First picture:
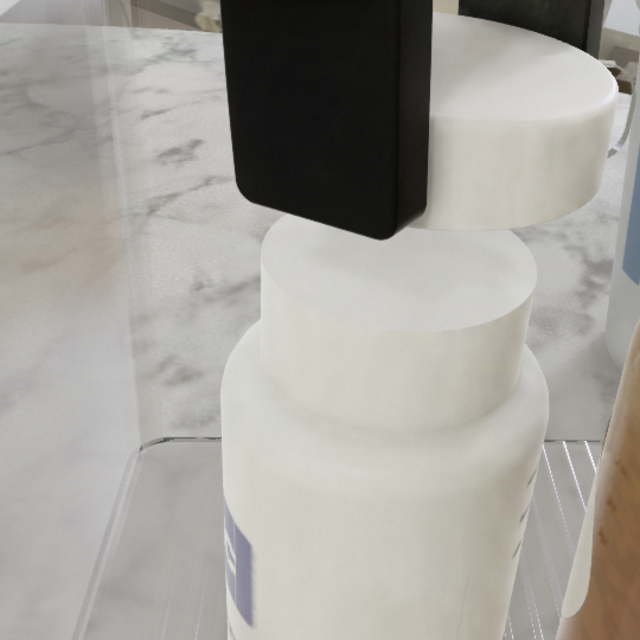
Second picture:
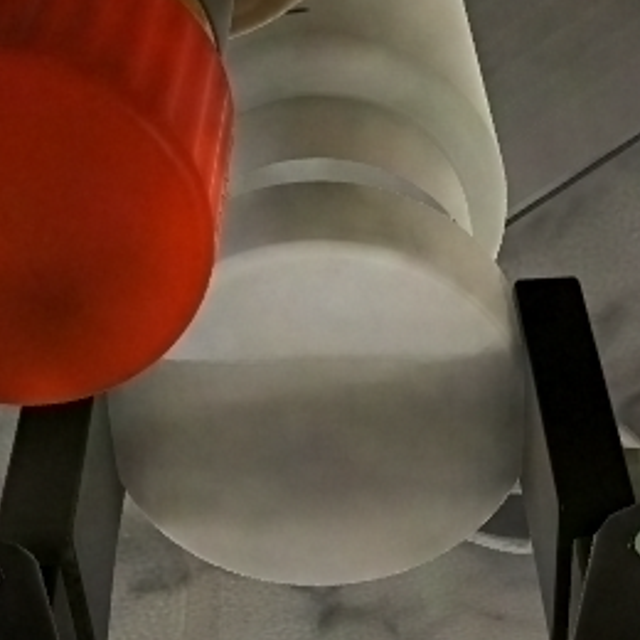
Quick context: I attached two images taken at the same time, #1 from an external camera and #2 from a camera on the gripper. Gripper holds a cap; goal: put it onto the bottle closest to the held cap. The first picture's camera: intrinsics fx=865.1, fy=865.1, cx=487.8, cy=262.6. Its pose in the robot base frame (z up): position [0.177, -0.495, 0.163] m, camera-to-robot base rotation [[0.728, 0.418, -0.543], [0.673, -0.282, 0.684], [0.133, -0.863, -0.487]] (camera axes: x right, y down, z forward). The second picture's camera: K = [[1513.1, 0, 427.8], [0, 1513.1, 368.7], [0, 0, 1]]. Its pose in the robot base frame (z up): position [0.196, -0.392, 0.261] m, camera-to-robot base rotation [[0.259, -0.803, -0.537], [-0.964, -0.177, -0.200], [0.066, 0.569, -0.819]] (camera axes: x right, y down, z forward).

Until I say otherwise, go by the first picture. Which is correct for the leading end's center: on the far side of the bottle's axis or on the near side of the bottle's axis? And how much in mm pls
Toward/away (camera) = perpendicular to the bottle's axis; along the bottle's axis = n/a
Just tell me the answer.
near side, 1.6 mm

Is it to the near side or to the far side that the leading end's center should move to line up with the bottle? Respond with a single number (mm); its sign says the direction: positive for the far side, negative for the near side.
+1.6

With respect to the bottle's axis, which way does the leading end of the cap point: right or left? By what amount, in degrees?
0°

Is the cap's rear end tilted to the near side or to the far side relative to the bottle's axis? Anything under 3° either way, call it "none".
none
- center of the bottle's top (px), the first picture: (402, 252)
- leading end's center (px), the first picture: (433, 152)
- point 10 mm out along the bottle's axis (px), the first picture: (408, 191)
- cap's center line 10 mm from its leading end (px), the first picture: (440, 82)
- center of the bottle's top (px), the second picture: (320, 304)
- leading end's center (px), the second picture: (320, 359)
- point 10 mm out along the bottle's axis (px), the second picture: (321, 348)
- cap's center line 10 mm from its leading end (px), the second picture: (321, 410)
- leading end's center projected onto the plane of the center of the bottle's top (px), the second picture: (319, 281)
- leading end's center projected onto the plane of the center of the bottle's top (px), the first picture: (421, 260)
